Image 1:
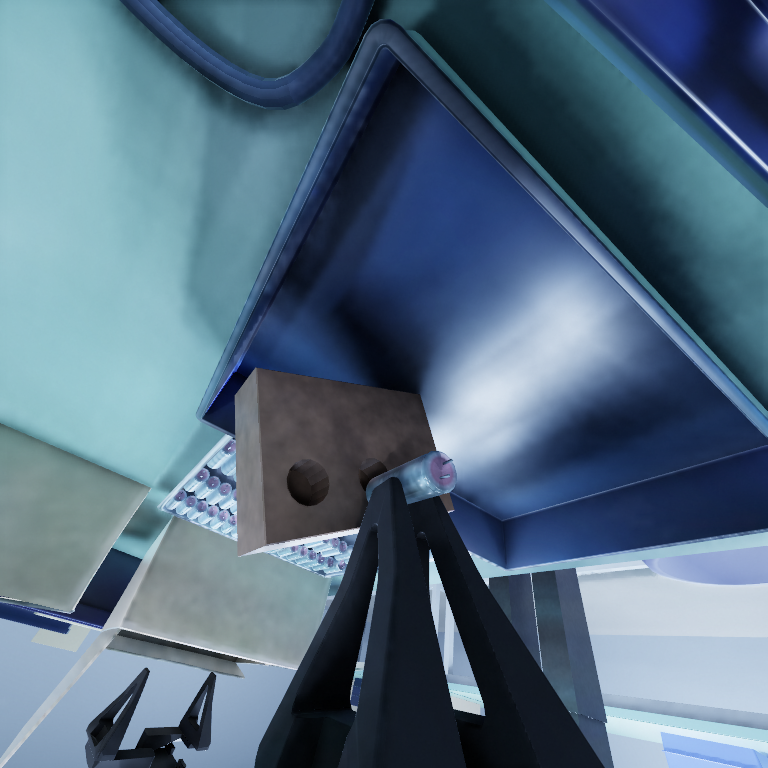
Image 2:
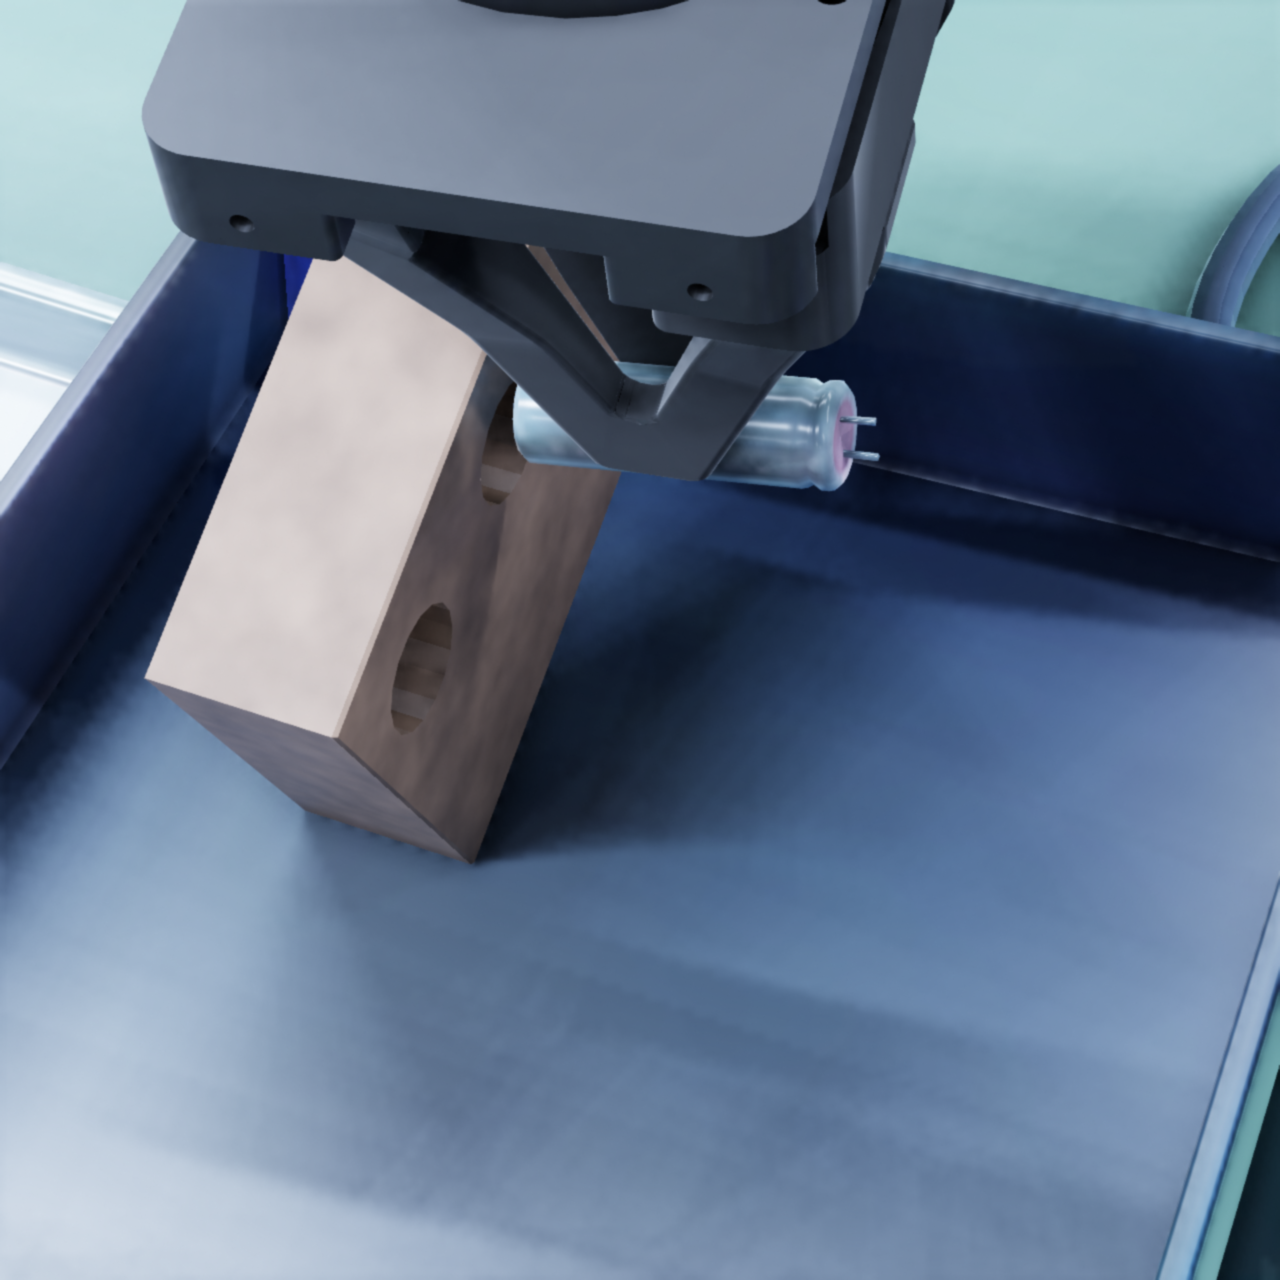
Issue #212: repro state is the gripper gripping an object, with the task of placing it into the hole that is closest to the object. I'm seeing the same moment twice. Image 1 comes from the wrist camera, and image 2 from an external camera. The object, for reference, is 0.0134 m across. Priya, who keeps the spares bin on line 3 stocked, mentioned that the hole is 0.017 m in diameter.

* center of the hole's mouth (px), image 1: (375, 477)
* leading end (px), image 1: (379, 493)
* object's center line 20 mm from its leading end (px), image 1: (406, 483)
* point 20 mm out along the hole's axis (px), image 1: (405, 462)
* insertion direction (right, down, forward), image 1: [-0.62, 0.47, 0.63]
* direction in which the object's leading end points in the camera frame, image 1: [-0.50, 0.43, 0.75]
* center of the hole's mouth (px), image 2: (509, 440)
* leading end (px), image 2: (530, 408)
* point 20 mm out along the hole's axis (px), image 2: (654, 481)
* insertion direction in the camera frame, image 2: [-0.92, -0.27, 0.29]
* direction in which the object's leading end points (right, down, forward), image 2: [-0.95, -0.10, 0.30]
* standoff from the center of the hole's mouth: 3.8 mm
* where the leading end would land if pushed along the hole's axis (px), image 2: (502, 400)
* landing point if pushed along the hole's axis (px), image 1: (373, 496)
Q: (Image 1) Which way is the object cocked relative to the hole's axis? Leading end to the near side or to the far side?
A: far side
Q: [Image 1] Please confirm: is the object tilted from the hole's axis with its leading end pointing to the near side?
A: no
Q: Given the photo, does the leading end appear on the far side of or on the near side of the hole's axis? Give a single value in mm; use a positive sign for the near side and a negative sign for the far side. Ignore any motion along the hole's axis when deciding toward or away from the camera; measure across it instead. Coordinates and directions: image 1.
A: 4.4
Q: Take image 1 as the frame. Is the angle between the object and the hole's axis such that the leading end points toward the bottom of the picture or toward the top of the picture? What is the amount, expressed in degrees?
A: 0.8 degrees up
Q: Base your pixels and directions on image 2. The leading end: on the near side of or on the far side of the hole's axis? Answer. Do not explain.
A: near side
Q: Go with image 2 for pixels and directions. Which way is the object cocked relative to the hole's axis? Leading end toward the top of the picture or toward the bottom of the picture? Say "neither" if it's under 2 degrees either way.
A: down
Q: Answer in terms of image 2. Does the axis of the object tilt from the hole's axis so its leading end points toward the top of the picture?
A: no
